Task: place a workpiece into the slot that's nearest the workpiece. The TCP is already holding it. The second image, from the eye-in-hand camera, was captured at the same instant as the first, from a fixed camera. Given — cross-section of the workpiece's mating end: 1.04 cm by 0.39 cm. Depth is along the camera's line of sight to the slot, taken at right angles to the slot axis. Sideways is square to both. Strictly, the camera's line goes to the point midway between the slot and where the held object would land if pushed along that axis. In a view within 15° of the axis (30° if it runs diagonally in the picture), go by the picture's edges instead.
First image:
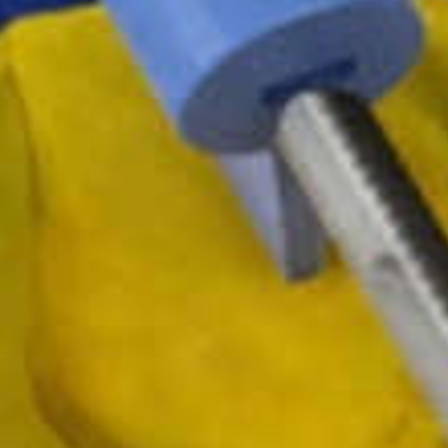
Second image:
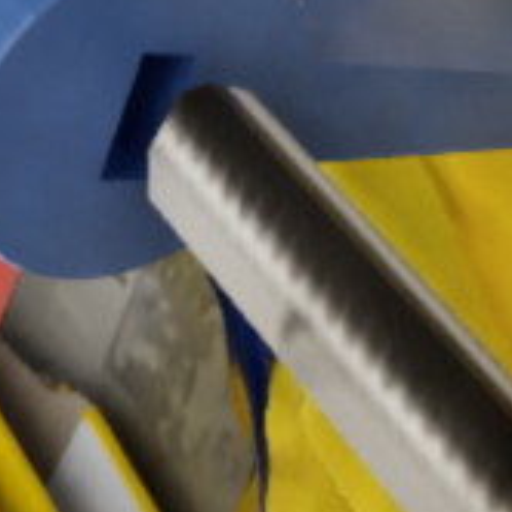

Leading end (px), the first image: (309, 101)
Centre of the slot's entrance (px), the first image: (308, 82)
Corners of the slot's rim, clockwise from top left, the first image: (260, 89), (355, 55), (353, 75), (262, 109)
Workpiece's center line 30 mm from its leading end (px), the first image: (437, 316)
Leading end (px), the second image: (184, 126)
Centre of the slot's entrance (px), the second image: (147, 117)
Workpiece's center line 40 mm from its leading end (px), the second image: (463, 448)
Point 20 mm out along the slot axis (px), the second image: (286, 262)
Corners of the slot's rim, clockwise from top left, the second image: (143, 53), (195, 54), (150, 179), (98, 181)
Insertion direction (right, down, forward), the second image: [-0.66, -0.47, 0.59]
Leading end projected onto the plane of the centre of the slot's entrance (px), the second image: (178, 120)
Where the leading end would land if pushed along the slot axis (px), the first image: (306, 95)

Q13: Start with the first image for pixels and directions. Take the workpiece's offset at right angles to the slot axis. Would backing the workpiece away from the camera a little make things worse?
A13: Yes

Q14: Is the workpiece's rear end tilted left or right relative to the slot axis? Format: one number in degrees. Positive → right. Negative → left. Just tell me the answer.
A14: 0

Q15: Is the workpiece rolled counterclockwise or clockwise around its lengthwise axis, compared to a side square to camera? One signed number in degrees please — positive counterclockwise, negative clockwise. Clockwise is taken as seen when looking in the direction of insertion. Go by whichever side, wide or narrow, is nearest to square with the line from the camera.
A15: -22

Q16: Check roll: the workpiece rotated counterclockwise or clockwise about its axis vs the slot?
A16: Clockwise

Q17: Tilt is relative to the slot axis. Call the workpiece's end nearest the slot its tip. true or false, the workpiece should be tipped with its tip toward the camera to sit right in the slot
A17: true

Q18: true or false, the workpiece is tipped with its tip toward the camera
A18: false

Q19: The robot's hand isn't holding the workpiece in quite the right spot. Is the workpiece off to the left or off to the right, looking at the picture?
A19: It's off to the left.

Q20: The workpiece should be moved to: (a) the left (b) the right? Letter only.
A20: b
